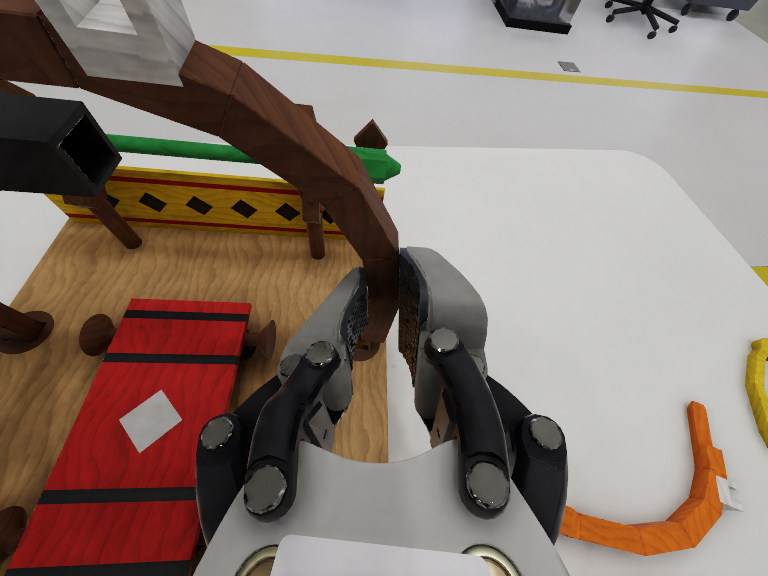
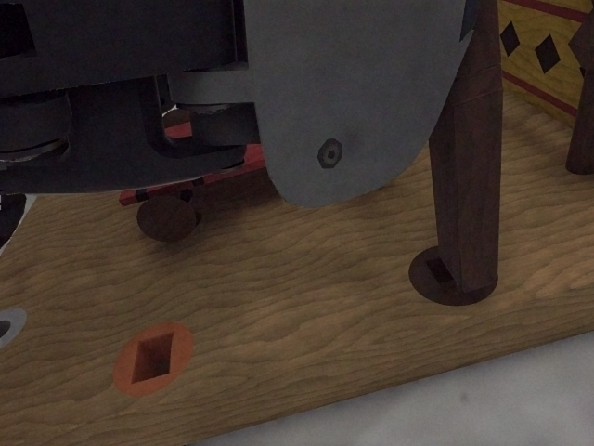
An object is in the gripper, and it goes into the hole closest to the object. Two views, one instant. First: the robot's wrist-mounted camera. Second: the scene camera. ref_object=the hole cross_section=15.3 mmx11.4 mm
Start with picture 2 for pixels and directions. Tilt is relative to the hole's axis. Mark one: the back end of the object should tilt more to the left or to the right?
right
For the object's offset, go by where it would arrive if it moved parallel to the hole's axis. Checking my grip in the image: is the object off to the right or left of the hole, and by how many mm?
Right, 4.7 mm
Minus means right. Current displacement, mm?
-4.7 mm
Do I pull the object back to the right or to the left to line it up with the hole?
left
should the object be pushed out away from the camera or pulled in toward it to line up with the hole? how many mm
pushed out away from the camera, 6.5 mm
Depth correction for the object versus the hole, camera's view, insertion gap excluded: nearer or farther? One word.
farther
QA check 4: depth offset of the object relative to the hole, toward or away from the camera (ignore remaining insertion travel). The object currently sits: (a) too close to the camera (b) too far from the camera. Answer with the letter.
a
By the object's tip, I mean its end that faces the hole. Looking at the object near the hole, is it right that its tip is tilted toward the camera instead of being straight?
No
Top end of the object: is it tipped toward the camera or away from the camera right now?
toward
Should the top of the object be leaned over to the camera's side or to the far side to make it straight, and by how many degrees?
To the far side, 2 degrees.
